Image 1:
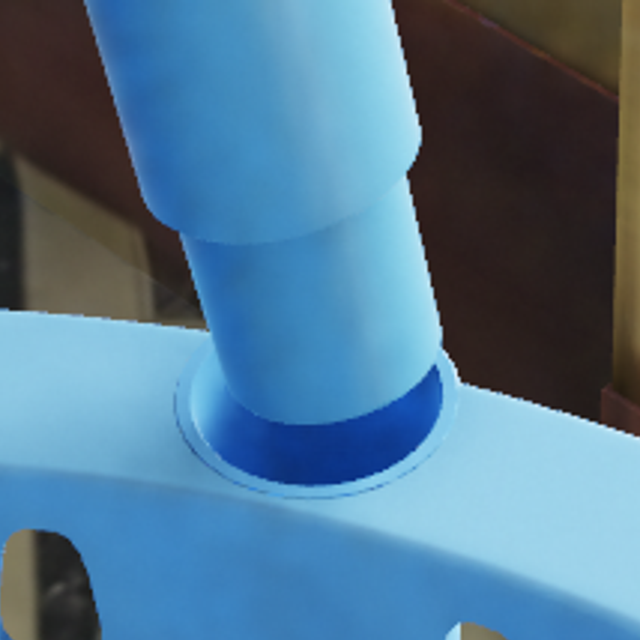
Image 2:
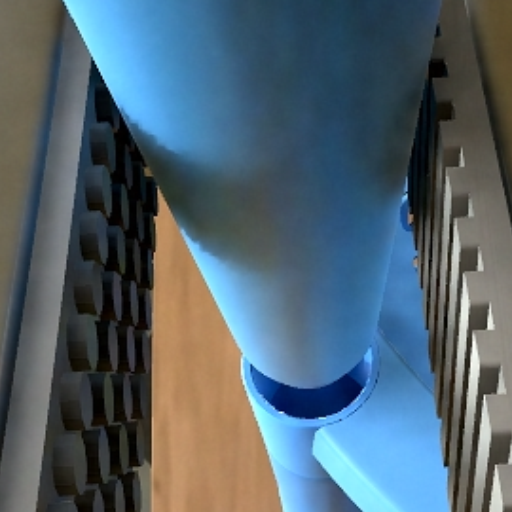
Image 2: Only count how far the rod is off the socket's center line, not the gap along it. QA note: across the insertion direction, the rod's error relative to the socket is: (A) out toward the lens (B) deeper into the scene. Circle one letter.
B

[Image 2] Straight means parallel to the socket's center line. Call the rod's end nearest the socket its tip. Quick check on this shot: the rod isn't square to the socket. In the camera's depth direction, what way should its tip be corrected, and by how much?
Toward the camera, 14°
